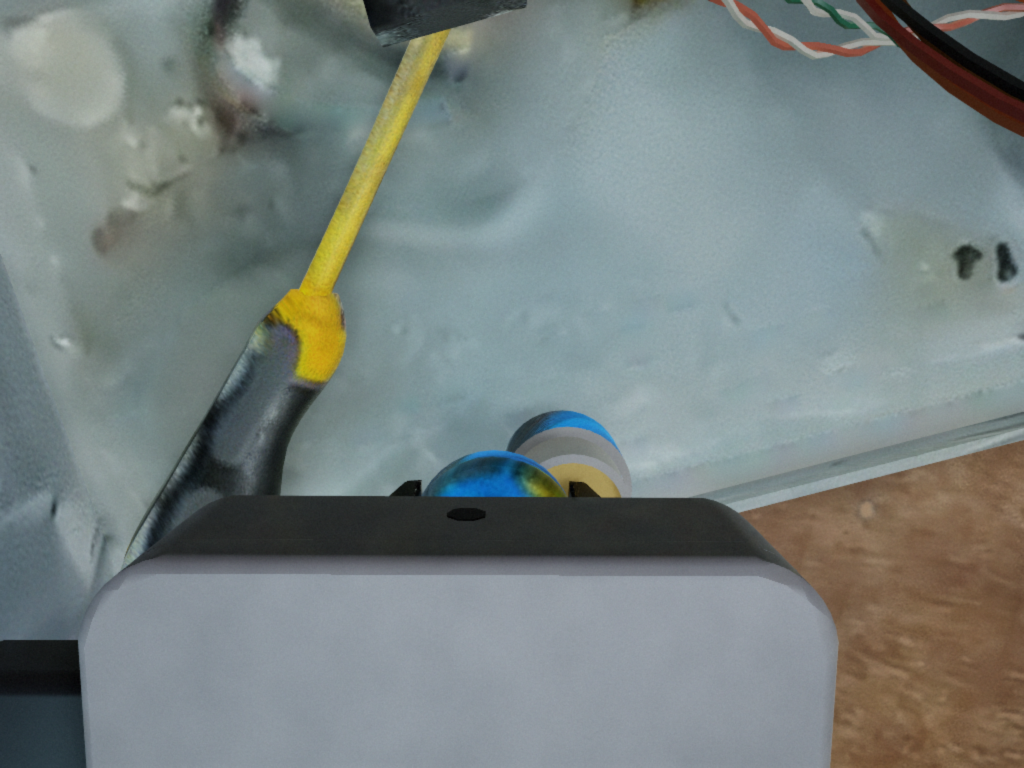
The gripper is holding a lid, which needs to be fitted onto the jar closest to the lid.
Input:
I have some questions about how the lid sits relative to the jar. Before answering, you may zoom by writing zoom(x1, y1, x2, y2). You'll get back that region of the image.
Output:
zoom(230, 280, 700, 750)
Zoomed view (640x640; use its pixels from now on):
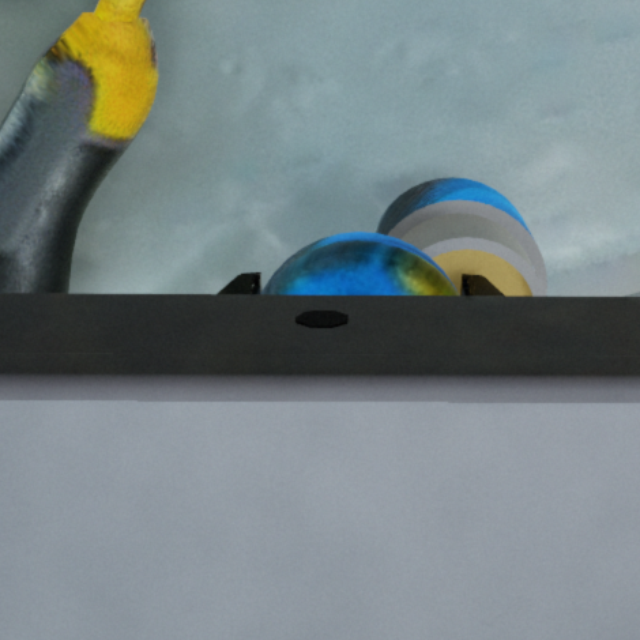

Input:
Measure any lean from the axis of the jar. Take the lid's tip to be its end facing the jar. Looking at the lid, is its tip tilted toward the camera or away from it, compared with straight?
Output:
away

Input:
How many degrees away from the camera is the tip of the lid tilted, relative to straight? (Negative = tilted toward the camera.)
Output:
9°

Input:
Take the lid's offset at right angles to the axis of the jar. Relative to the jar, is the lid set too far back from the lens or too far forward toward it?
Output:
Too far forward toward the lens, 2.0 mm.

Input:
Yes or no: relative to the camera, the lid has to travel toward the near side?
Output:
No

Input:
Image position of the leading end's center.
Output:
[359, 339]

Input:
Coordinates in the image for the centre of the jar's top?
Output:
[466, 317]

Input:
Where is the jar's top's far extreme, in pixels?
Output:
[473, 396]

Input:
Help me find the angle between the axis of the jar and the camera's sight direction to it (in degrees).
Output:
19°

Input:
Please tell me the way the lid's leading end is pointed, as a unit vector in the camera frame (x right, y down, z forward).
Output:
[-0.02, -0.01, 1.00]

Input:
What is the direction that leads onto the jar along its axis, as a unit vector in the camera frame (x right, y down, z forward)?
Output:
[-0.01, -0.17, 0.99]

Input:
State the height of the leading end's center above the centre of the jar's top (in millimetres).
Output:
10.9 mm

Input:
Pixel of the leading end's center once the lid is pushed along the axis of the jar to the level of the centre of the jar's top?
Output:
[360, 316]
